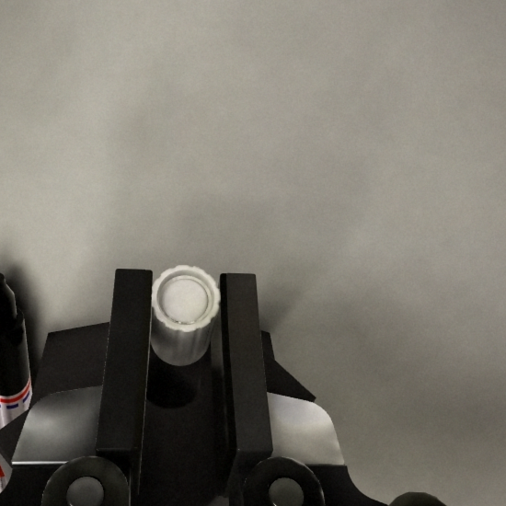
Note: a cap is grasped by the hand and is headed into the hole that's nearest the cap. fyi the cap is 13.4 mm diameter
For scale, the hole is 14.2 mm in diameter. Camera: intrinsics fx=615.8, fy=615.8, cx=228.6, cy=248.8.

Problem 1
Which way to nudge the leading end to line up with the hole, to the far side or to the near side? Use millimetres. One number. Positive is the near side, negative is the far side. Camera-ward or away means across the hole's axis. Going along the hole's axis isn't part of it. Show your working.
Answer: Leading end at (180, 336), hole at (170, 380)
Gap along the axis ≈ 12.0 mm
Pushed straight in, it lands at (177, 362)
Its miss has a component of 17.9 px to the far side
Scale that way ≈ 3.81 px/mm
Offset = 17.9 / 3.81 = 4.7 mm
So: 4.7
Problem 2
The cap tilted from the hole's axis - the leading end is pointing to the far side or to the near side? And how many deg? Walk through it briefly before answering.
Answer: If it were straight, the cap would be seen about 31° from end-on
It's seen about 15° from end-on
Its rear end leans 31 - 15 = 16° to the near side, so its leading end points to the far side
So: Far side, 16°
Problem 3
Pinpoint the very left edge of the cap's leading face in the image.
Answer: (150, 333)
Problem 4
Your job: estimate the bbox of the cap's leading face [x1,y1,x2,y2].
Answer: [150, 307, 210, 366]
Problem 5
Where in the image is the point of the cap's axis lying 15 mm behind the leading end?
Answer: (183, 316)
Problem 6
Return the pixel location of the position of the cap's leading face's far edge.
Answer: (183, 308)
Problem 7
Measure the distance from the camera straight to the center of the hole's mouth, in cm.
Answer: 14.8 cm
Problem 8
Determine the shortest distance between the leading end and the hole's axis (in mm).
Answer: 4.8 mm
